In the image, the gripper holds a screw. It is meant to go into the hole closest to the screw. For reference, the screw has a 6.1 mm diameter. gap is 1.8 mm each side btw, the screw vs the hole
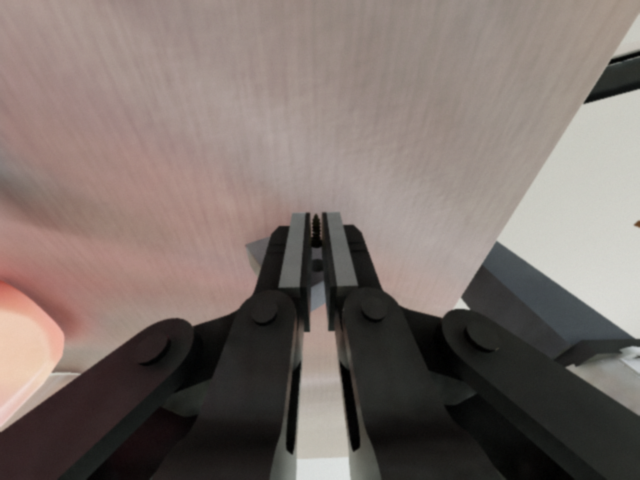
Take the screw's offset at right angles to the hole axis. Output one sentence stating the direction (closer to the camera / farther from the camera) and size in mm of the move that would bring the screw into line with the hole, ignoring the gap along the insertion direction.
Move it 5.4 mm farther from the camera.
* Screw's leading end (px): (316, 245)
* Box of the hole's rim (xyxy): [307, 258, 327, 272]
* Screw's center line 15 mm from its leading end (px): (316, 212)
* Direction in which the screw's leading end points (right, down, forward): [0.01, 0.86, 0.51]
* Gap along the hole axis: 15.9 mm
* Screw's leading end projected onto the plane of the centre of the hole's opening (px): (316, 272)
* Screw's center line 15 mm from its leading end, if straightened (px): (316, 213)
